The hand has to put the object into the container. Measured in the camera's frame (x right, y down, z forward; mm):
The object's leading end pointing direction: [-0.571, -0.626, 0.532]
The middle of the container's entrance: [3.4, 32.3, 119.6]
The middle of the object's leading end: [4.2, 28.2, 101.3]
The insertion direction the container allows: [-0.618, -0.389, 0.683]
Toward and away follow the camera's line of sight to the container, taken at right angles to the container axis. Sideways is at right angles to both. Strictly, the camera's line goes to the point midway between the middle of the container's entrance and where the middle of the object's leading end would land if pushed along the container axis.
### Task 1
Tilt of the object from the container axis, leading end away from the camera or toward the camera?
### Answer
Toward
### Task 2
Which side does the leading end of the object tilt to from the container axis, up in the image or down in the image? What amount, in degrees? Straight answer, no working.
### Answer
Up, 10.2°
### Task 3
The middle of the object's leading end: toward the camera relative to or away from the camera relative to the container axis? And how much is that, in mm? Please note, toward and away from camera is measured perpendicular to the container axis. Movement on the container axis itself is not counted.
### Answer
Toward, 15.0 mm
